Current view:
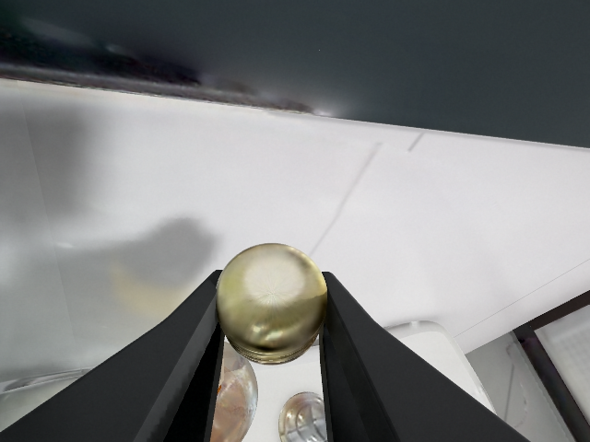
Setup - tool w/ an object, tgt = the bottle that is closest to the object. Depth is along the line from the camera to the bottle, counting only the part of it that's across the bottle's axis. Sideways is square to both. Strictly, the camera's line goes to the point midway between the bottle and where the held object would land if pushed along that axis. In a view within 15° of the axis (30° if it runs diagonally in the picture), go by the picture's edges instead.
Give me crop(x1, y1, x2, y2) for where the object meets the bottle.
crop(140, 202, 380, 442)
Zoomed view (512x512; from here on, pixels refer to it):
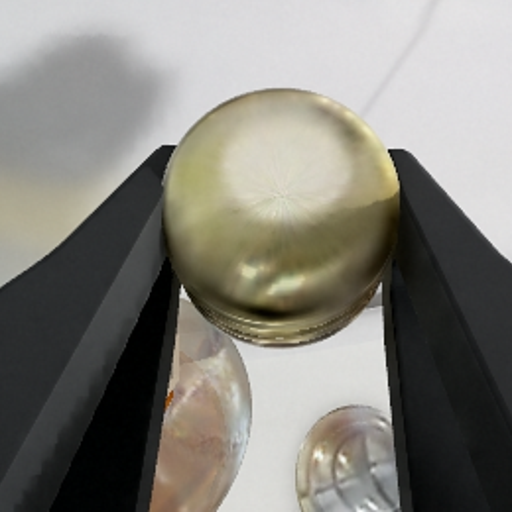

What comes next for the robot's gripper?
Tilt the object's upper end 9 degrees right and 17 degrees to the far side, pivoting on its leading end. Shift the object 11 mm left and 3 mm to the far side. Then push it straight on.
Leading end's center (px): (282, 236)
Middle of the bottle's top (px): (127, 359)
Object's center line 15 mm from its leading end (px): (284, 206)
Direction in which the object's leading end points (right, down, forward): [-0.07, 0.44, 0.89]
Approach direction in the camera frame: [-0.33, 0.58, 0.74]
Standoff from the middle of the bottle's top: 83 mm
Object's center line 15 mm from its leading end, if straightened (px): (318, 185)
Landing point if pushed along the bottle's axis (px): (165, 401)
